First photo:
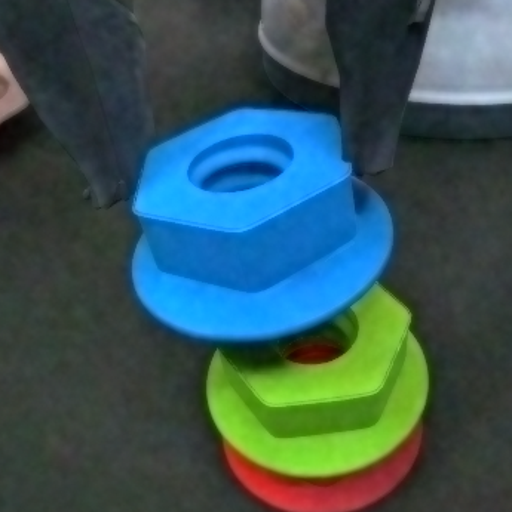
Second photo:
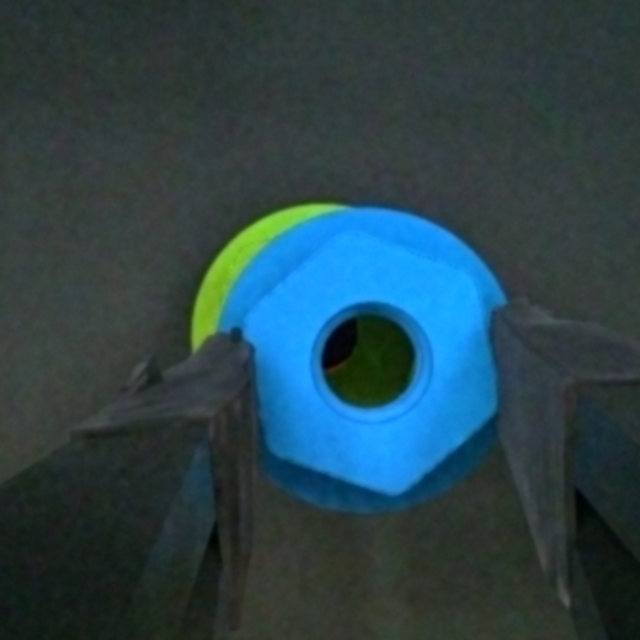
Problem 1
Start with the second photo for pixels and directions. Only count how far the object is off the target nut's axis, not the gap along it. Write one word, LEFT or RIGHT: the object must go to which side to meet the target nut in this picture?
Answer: LEFT

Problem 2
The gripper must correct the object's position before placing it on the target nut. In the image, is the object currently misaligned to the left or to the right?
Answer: To the right

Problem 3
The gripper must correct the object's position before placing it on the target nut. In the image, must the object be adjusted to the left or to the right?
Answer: To the left

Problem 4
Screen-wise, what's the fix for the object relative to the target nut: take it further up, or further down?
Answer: Take it further up on the screen.

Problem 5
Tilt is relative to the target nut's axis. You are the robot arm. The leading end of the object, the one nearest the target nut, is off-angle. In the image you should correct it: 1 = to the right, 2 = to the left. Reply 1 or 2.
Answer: 1

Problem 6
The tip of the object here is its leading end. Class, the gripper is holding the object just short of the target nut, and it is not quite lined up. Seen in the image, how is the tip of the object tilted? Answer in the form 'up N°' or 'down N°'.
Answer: up 2°

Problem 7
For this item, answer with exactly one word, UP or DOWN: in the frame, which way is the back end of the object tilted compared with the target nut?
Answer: DOWN

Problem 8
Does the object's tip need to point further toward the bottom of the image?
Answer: Yes
